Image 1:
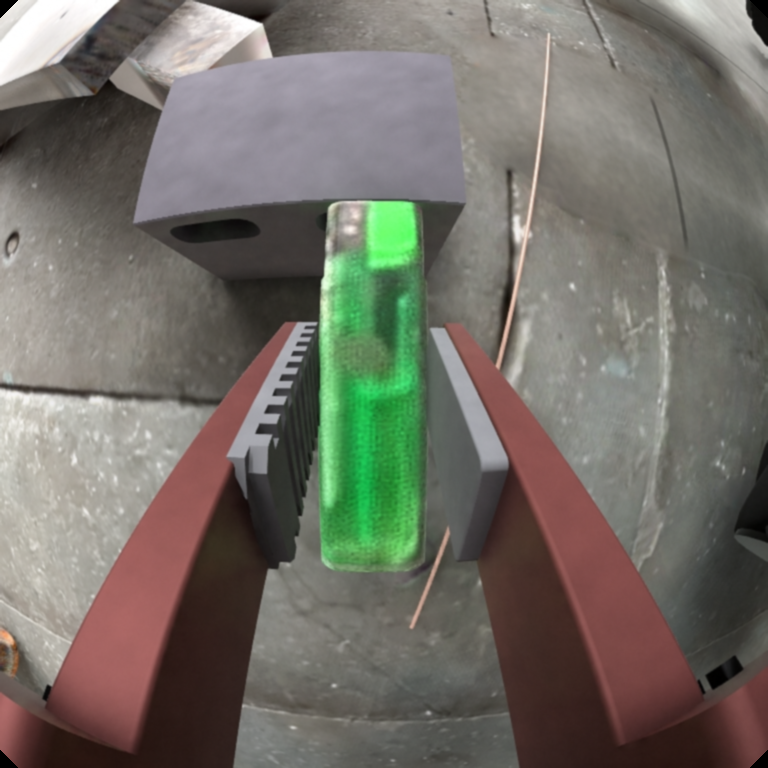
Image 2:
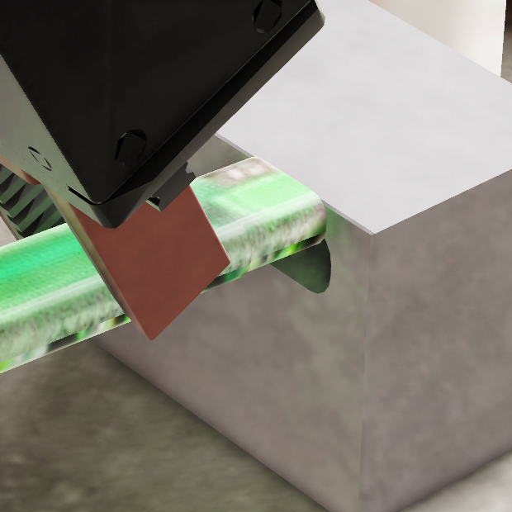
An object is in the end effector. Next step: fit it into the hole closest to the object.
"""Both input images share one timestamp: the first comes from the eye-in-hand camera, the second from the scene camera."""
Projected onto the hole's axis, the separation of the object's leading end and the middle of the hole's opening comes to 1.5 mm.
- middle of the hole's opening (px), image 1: [366, 222]
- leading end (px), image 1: [374, 212]
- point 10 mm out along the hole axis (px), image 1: [365, 258]
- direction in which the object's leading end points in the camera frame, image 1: [0.00, -1.00, 0.04]
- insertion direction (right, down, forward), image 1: [0.00, -1.00, -0.03]
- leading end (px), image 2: [284, 200]
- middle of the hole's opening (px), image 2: [281, 238]
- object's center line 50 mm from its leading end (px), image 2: [59, 286]
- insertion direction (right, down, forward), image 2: [0.73, -0.35, 0.58]
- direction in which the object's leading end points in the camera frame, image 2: [0.73, -0.30, 0.62]
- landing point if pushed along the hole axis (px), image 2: [291, 197]
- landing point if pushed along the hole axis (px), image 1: [374, 206]

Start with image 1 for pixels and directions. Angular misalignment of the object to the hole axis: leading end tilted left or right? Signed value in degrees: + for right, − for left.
0.1

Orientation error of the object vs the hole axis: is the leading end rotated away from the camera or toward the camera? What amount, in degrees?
away, 3.7°

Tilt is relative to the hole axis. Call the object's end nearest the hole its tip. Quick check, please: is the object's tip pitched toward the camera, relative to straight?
No

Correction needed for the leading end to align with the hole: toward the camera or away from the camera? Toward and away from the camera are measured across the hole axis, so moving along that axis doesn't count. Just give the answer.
away

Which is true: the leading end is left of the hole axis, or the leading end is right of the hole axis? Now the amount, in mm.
right, 2.0 mm

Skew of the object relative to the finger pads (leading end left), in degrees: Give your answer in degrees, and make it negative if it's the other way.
0.2

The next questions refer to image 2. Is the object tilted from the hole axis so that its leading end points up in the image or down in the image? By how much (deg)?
down, 2.8°

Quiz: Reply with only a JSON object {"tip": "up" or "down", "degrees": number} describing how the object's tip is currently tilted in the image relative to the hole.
{"tip": "down", "degrees": 2.8}
